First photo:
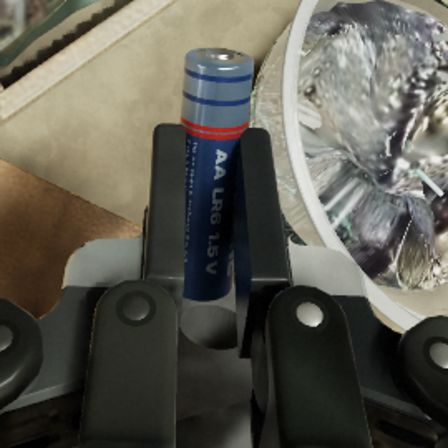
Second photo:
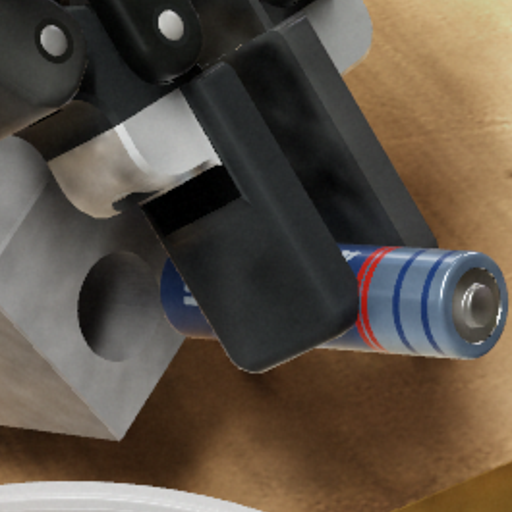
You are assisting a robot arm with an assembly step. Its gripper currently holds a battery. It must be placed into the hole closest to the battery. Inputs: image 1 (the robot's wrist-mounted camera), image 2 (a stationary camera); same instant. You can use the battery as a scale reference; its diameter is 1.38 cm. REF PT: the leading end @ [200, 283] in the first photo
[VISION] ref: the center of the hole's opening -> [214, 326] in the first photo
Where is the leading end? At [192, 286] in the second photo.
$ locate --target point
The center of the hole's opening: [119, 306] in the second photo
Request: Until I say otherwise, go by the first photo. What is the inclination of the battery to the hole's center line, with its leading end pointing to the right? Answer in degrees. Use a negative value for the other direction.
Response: +4
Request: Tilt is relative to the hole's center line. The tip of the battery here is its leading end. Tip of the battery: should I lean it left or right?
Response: Left.
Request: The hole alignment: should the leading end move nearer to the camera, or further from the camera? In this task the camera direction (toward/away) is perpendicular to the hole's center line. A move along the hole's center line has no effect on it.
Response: Further
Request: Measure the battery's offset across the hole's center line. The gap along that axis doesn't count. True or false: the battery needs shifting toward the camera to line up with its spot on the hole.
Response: False
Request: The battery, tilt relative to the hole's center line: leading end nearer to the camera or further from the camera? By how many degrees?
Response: 0 degrees
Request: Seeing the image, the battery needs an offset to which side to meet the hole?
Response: The right
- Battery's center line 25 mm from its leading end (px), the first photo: [209, 171]
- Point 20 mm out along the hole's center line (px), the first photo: [227, 240]
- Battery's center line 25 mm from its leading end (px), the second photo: [332, 296]
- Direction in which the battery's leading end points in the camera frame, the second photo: [-0.75, -0.06, 0.66]
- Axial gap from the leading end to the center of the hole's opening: 10.5 mm
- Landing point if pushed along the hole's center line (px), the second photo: [139, 281]
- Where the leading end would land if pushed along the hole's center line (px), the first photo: [193, 328]
